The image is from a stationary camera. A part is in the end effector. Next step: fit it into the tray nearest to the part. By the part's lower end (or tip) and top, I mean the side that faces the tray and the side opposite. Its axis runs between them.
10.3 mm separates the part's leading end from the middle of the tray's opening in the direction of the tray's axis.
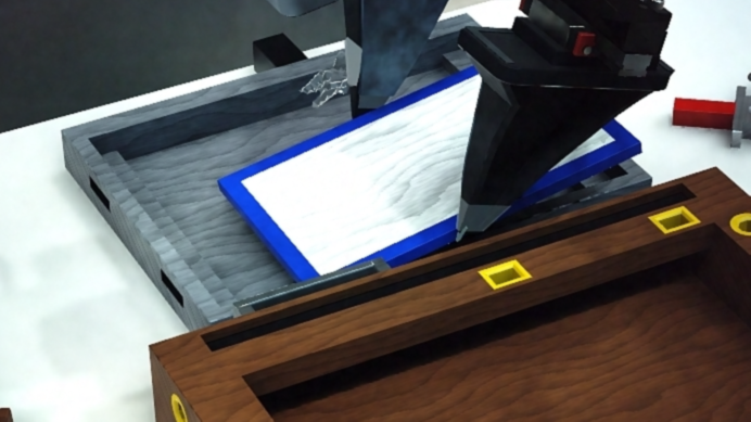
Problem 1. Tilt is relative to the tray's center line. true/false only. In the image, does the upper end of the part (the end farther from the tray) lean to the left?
true

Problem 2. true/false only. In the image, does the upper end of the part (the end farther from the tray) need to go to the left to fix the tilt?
false

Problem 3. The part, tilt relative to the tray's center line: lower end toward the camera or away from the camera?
Away

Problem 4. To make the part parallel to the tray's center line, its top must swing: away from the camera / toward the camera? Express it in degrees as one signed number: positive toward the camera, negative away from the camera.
-3.8

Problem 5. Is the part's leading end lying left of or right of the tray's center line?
Right

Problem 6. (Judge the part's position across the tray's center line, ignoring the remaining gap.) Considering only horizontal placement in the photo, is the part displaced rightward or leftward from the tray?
It's displaced rightward.

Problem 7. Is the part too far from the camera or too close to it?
Too close to the camera, by 26.0 mm.

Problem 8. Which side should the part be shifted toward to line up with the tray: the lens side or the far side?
the far side

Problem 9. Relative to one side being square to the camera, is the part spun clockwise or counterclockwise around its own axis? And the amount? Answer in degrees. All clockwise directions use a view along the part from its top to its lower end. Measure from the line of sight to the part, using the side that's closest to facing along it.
Counterclockwise, 21.9°

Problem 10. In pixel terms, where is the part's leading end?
(428, 172)

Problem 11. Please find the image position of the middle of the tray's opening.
(353, 155)

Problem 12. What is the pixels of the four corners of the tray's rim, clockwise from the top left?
(86, 138), (466, 27), (630, 173), (219, 307)

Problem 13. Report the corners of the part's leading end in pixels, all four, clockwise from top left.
(219, 191), (528, 52), (642, 153), (316, 307)

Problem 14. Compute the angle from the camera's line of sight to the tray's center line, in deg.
56.3°

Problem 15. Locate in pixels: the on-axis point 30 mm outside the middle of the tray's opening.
(351, 79)

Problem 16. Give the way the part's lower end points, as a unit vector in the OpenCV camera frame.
[0.17, 0.77, 0.61]

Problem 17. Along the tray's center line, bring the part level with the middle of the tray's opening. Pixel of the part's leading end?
(428, 198)
